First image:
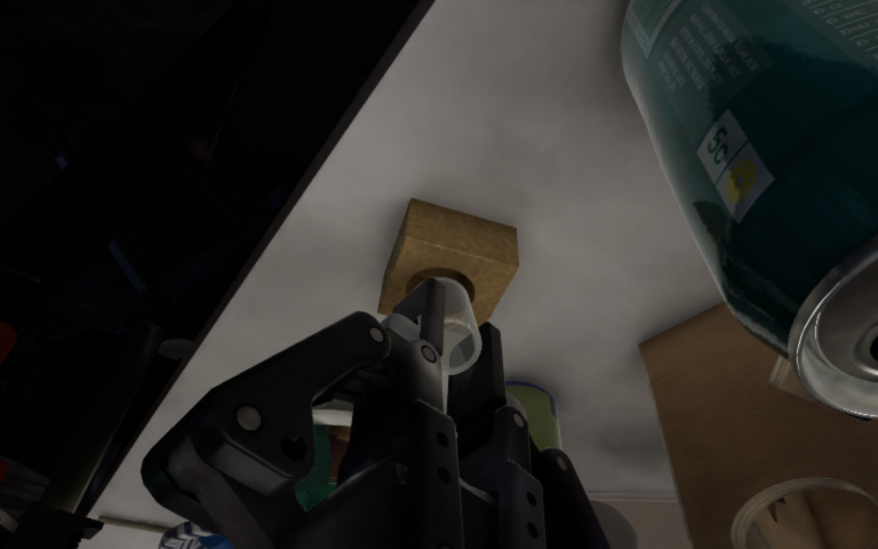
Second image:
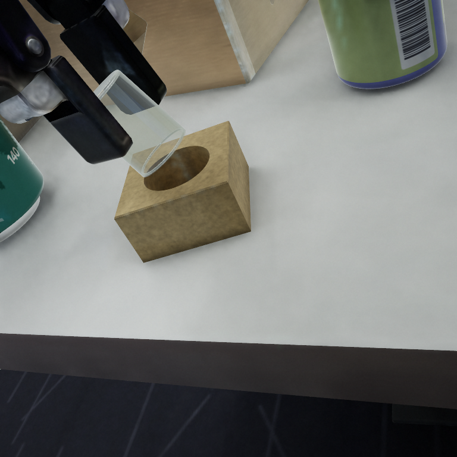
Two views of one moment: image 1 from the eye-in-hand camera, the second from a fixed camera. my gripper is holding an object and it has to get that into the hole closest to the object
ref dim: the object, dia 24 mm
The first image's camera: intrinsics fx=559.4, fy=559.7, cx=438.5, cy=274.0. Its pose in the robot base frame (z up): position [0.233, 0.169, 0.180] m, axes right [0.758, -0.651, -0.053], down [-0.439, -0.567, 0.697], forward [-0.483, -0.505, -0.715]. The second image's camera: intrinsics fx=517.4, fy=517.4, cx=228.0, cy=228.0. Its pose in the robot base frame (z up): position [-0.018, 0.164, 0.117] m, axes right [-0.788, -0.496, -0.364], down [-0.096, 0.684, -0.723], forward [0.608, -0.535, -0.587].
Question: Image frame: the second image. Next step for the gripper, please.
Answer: Tilt the object's tail end 20° right and 10° to the near side, pivoting on its leading end. Move the object 1.6 mm right. Then guide it straight in.
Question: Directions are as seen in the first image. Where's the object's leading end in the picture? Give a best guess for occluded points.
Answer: (438, 304)
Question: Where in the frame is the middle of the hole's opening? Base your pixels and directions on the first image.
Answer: (440, 292)
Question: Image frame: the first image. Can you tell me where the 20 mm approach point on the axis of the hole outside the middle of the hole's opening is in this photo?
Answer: (437, 331)
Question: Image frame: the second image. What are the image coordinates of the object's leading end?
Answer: (163, 152)
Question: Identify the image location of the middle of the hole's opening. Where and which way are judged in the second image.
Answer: (176, 167)
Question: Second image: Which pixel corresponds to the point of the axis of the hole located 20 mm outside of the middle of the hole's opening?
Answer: (153, 124)
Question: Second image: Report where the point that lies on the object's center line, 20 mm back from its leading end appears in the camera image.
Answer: (122, 116)
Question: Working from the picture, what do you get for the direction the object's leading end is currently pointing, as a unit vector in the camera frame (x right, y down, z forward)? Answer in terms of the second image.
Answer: [0.69, 0.60, 0.42]
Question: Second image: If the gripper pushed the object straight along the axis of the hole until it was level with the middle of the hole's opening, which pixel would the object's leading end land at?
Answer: (172, 169)
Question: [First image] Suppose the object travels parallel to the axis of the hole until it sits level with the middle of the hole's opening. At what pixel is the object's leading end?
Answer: (439, 289)
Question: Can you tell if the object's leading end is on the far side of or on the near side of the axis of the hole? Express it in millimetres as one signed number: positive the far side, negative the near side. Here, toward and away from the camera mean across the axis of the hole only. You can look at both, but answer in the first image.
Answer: -1.6
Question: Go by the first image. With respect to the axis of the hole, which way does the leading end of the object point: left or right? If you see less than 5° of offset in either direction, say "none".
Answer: Left
